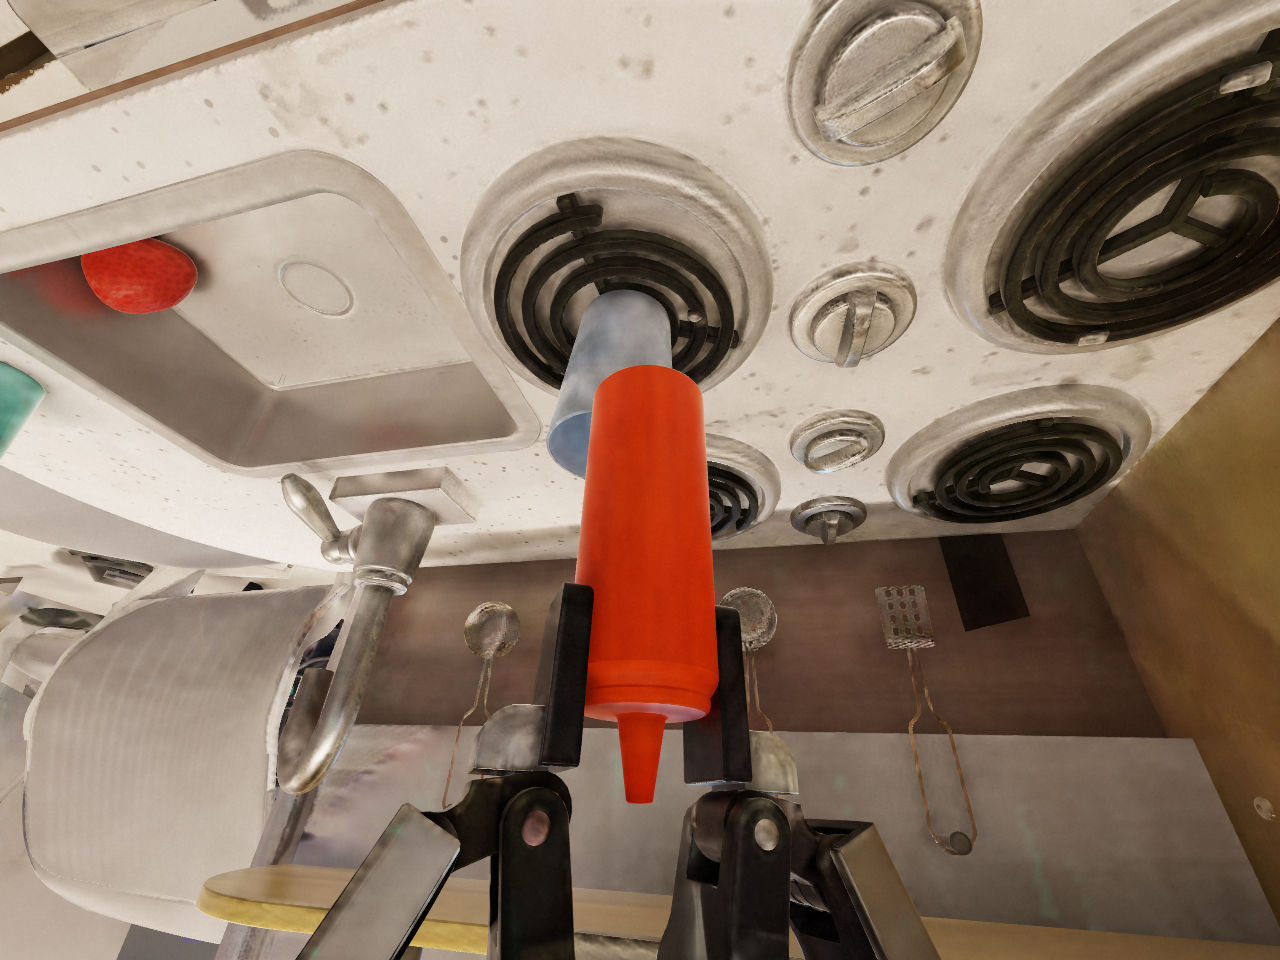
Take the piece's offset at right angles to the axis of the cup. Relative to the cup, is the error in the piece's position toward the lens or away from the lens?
Toward the lens
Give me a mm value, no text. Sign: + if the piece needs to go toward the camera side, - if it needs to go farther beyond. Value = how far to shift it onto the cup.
-35
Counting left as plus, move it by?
11 mm
